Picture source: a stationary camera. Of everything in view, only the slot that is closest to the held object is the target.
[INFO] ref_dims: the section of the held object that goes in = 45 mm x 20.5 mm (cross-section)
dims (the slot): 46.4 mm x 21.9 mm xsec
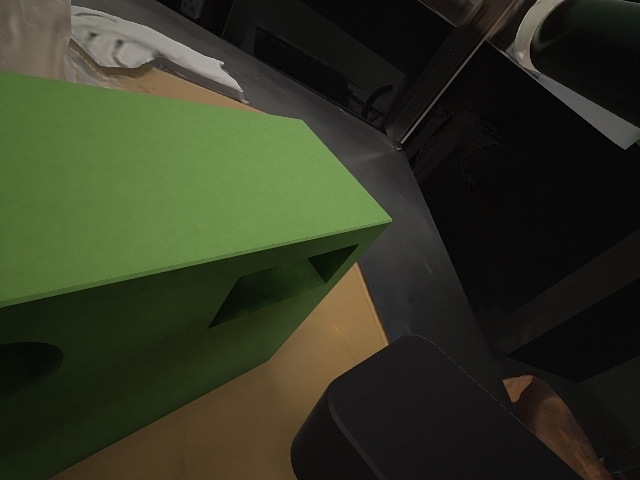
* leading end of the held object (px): (355, 376)
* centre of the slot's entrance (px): (292, 281)
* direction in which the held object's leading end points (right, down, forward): [-0.65, -0.57, 0.51]
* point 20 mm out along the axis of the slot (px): (334, 340)
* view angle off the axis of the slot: 72 deg
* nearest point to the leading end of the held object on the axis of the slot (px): (357, 374)
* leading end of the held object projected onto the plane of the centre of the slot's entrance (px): (291, 284)
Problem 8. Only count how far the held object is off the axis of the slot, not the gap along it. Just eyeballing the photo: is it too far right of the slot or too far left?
It's too far left.
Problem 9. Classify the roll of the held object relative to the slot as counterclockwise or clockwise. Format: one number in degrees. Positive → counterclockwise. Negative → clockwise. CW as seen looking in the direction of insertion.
-2
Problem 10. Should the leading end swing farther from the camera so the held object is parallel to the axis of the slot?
no
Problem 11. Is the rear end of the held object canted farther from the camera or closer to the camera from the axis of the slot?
closer
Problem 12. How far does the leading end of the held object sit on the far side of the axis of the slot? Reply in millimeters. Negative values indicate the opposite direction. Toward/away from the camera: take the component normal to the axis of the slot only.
1.4
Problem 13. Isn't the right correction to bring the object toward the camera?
Yes
